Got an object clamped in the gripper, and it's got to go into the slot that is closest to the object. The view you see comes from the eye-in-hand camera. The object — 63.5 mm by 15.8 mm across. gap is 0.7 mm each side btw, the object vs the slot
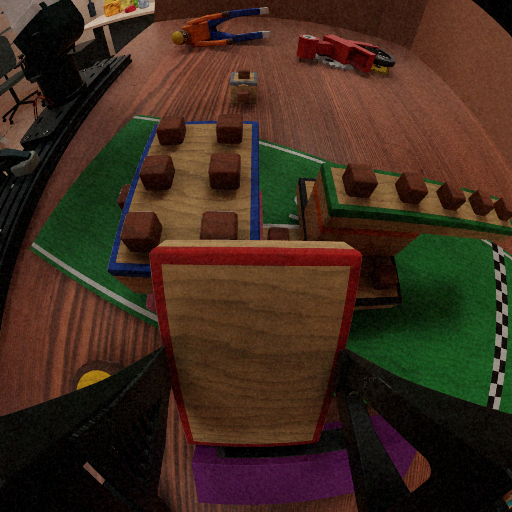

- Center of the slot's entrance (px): x=289, y=444
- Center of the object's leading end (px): x=252, y=435
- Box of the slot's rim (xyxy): [222, 427, 356, 456]
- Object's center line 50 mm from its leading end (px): x=254, y=363
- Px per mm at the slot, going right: 2.0
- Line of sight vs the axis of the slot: 48°
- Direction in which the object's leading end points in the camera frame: [-0.02, 0.96, 0.28]
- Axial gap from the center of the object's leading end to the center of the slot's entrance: 4 mm
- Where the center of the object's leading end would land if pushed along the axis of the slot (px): x=252, y=440

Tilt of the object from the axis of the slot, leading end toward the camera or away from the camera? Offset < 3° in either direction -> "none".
Away

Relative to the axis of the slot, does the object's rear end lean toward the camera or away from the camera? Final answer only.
Toward

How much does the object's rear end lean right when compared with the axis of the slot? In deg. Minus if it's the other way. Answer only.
1

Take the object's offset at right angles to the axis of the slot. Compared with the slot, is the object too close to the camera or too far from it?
Too far

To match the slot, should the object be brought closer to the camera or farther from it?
Closer

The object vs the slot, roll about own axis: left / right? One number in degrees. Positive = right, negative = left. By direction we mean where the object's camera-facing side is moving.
-1

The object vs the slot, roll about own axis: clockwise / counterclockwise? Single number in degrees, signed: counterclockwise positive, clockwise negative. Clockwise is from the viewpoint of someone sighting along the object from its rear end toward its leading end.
-1
